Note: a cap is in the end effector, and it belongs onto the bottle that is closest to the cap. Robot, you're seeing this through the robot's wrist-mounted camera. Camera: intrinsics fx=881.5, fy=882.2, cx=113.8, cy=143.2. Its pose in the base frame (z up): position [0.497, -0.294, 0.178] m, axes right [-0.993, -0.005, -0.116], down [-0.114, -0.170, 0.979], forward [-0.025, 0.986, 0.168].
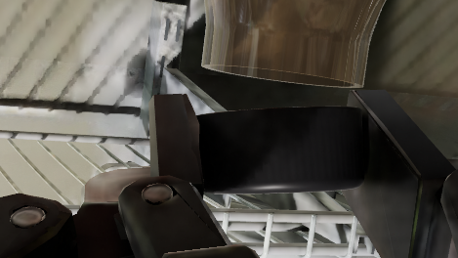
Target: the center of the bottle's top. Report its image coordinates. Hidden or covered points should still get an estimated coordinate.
(281, 76)
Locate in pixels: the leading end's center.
(275, 112)
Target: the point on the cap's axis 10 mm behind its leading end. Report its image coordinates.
(278, 168)
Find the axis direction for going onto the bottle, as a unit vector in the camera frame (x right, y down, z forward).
[0.12, -0.98, -0.17]
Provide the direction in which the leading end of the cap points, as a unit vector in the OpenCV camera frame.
[-0.04, -1.00, 0.03]
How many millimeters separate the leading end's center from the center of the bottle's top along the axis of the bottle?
7.6 mm
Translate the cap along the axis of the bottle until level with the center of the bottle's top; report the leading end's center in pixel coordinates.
(281, 70)
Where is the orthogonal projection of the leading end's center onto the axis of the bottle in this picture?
(274, 121)
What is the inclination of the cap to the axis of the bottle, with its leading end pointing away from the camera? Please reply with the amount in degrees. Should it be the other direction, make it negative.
9
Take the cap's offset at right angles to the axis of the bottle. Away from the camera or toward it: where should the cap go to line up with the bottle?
Toward it
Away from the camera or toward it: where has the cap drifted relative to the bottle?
Away from it
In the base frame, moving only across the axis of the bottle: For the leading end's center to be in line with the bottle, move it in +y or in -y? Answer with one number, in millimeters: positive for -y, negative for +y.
13.8
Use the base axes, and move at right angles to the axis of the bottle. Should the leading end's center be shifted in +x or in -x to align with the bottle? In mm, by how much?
+x, 2.7 mm
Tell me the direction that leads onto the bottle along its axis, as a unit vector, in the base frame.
[0.00, 0.00, -1.00]
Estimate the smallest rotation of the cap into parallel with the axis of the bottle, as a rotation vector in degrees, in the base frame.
[-11, 9, 0]
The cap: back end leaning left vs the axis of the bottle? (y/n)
No
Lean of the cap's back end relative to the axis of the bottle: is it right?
Yes
